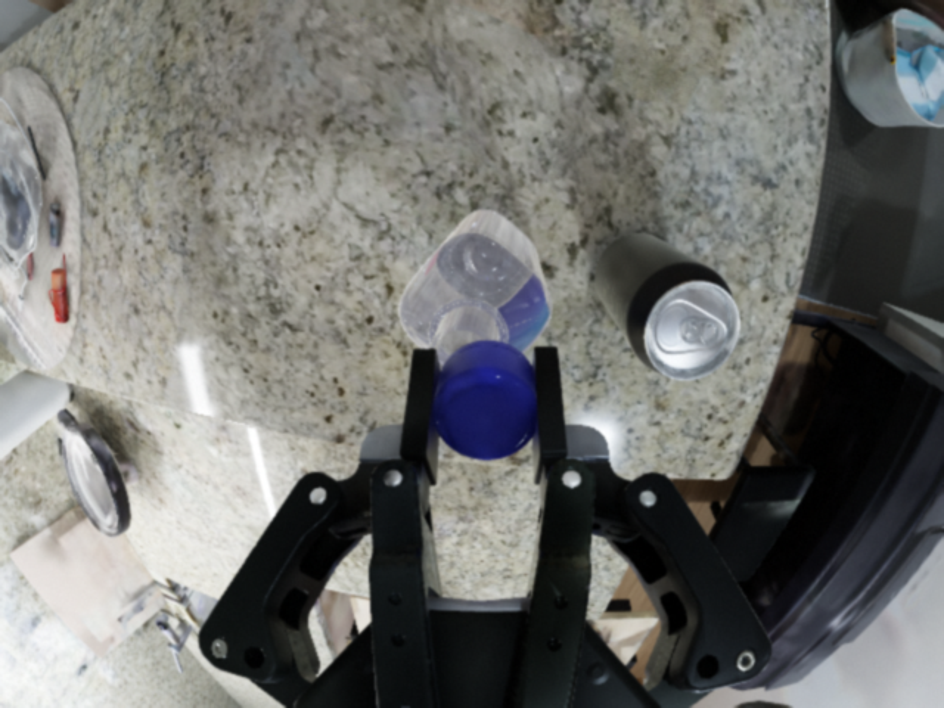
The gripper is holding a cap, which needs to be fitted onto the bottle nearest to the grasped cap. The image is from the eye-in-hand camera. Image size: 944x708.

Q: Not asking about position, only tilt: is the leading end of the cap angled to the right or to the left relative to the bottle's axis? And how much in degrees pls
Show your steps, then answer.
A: Leading end at x=487, y=384
20 mm back along its center line: x=485, y=417
If it were straight, that would be at x=484, y=418
The difference has a component of 1.4 px to the right
At about 3.55 px/mm, that's 1.4 / 3.55 = 0.4 mm
Its rear end leans asin(0.4 / 20) = 1° that way, so its leading end points to the left
So: left, 1°
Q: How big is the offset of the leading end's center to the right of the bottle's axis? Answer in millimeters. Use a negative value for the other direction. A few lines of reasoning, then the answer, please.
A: Leading end at x=487, y=384, bottle at x=462, y=358
Gap along the axis ≈ 18.4 mm
Pushed straight on, it lands at x=490, y=360
Its miss has a component of 27.6 px to the right
Scale that way ≈ 2.77 px/mm
Offset = 27.6 / 2.77 = 10.0 mm
So: 10.0
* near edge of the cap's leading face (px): x=496, y=340
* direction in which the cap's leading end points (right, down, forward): [0.06, -0.40, 0.92]
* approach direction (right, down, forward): [0.08, -0.42, 0.90]
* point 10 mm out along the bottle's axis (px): x=459, y=370
